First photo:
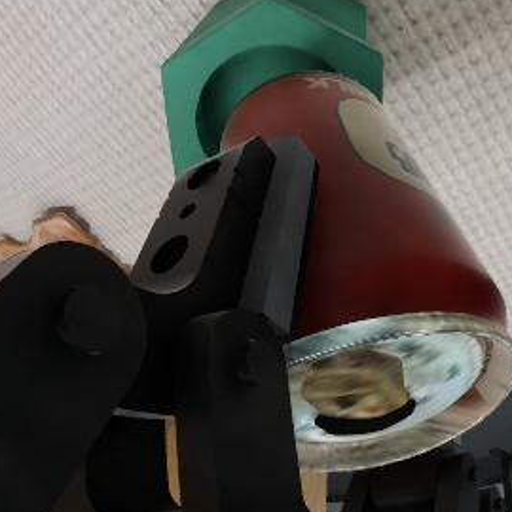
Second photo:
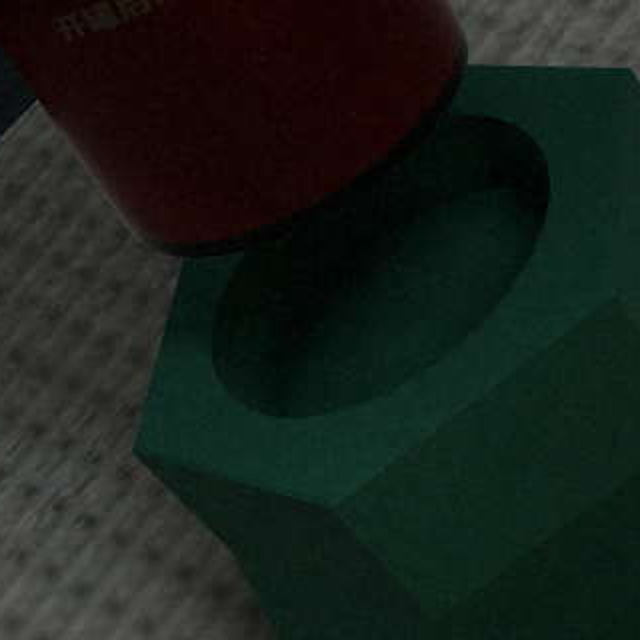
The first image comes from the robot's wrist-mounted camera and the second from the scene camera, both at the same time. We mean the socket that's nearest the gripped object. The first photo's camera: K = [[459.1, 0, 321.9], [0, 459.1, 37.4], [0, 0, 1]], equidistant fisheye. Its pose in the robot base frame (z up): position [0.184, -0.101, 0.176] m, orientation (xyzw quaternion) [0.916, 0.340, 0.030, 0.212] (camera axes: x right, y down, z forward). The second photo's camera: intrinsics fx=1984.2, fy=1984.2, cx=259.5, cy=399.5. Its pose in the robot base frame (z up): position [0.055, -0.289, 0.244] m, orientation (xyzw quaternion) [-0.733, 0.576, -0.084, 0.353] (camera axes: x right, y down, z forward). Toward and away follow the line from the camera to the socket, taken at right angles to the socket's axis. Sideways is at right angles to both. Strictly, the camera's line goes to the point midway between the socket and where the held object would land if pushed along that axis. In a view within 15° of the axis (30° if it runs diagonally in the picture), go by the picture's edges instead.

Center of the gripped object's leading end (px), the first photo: (307, 150)
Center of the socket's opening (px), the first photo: (275, 123)
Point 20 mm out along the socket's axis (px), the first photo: (276, 146)
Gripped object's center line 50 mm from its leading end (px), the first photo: (335, 265)
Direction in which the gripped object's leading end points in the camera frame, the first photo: [-0.14, -0.27, 0.95]
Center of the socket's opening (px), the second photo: (373, 260)
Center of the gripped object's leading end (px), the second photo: (293, 127)
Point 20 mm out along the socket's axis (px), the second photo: (293, 161)
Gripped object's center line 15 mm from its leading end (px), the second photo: (240, 40)
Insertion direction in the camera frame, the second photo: [0.56, 0.61, 0.56]
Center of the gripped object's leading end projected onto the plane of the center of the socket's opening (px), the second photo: (367, 219)
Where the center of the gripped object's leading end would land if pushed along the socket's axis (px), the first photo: (302, 128)
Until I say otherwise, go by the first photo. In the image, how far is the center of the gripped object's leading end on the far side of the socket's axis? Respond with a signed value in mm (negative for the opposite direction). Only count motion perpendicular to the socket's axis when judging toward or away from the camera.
+3.2
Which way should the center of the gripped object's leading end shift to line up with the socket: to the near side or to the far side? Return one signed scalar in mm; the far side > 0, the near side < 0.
-3.2
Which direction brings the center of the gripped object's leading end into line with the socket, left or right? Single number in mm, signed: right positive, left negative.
-9.1
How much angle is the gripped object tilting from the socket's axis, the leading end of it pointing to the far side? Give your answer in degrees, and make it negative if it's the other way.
-6.2
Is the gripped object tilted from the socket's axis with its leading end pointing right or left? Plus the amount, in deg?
Left, 0.9°
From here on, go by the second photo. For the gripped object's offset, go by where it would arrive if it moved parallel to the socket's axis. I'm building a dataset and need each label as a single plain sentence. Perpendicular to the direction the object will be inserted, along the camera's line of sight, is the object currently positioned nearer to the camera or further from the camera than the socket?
It is positioned further from the camera.
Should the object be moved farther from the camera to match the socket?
No
